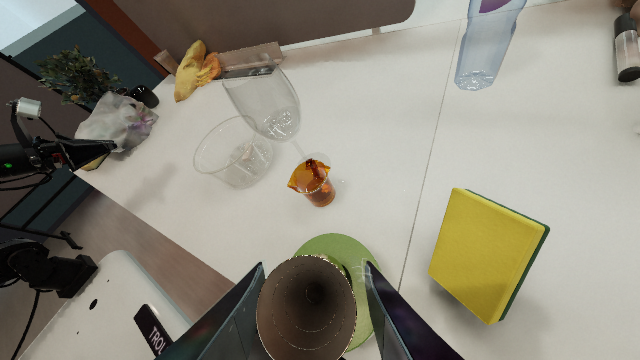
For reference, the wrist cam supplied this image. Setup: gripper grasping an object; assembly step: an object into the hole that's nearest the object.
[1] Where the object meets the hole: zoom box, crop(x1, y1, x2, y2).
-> crop(170, 150, 380, 360)
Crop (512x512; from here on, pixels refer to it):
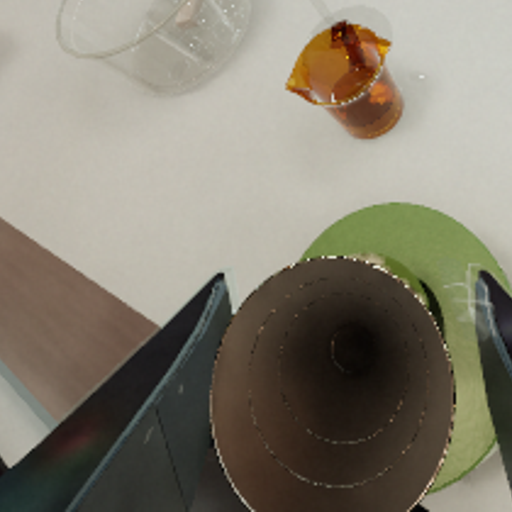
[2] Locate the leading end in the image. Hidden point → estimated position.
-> [367, 319]
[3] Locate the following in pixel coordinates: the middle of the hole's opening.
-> [387, 329]
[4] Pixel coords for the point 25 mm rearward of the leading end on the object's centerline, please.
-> [364, 326]
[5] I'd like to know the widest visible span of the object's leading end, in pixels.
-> 142
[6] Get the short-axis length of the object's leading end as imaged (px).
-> 126
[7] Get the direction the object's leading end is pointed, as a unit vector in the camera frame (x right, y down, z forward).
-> [0.06, 0.37, 0.93]
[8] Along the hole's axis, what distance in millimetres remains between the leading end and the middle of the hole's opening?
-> Hard to tell from this far: about 12 to 38 mm. A closer look would settle it.
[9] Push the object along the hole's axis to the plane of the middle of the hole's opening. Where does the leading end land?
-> [389, 326]
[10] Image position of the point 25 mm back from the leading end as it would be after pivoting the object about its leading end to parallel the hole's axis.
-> [344, 312]
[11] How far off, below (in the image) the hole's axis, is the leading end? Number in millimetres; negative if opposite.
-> -1.3
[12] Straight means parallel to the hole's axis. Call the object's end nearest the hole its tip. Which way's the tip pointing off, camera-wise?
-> Away from the camera.
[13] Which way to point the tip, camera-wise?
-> Toward the camera.
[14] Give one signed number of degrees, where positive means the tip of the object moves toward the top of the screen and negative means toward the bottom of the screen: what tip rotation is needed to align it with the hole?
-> -6
